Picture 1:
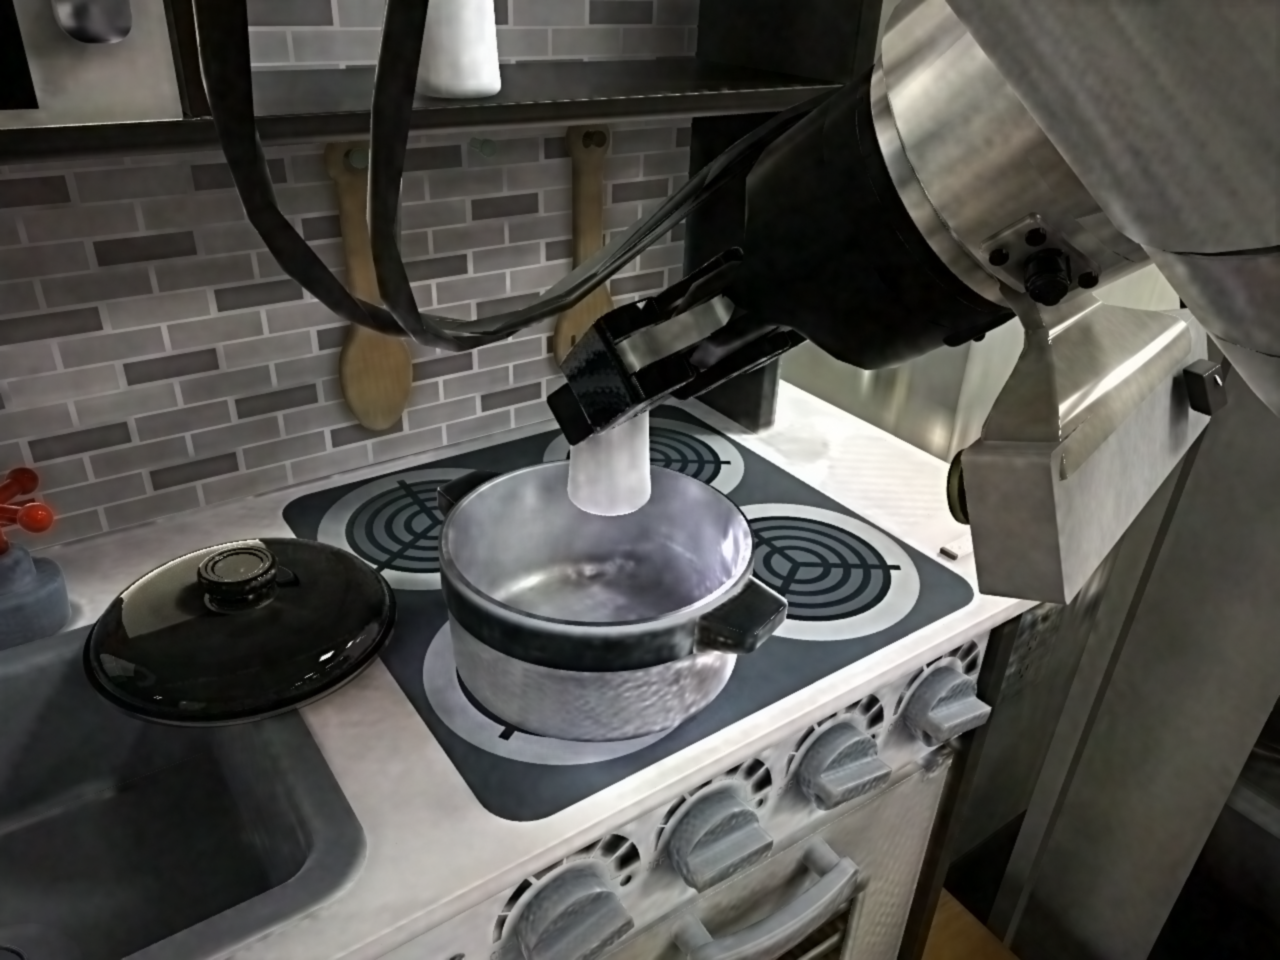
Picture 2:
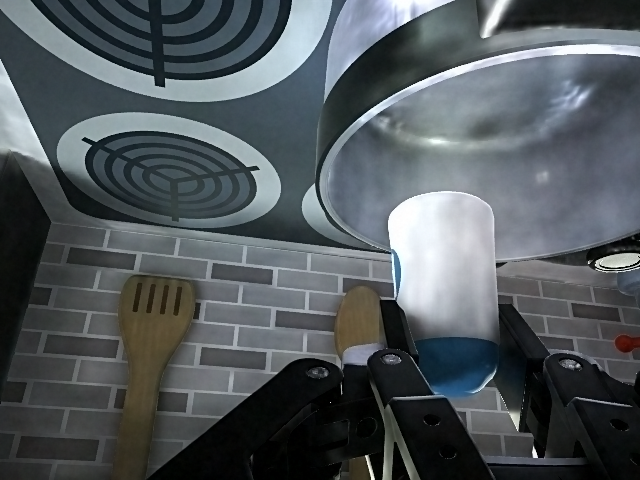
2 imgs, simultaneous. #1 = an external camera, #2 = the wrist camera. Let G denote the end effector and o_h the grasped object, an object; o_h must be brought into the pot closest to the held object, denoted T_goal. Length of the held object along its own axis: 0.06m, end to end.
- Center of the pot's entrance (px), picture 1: (598, 530)
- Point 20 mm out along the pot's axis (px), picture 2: (519, 249)
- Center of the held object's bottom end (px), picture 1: (609, 496)
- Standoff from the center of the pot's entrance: 1.4 mm
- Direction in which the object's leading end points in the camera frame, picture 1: [-0.03, 0.87, 0.49]
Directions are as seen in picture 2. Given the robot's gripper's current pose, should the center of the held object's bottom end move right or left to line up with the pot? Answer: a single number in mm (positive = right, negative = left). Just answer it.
23.0
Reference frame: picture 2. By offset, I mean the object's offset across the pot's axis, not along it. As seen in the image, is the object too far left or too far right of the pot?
Too far left
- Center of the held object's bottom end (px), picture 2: (439, 213)
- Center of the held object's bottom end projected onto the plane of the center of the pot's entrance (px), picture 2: (438, 209)
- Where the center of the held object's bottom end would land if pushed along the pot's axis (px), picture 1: (609, 499)
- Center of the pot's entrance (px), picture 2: (511, 191)
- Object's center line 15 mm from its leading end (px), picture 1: (609, 465)
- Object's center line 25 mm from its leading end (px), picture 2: (444, 283)
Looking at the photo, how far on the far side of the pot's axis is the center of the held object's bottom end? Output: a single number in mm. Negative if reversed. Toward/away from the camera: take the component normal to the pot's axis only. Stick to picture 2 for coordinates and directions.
6.7
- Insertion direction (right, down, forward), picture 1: [-0.04, 0.87, 0.49]
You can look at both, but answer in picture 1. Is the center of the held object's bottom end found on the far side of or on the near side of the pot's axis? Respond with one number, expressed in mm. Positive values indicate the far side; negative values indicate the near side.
23.6
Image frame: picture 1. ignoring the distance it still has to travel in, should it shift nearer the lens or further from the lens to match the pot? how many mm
nearer the lens, 23.6 mm
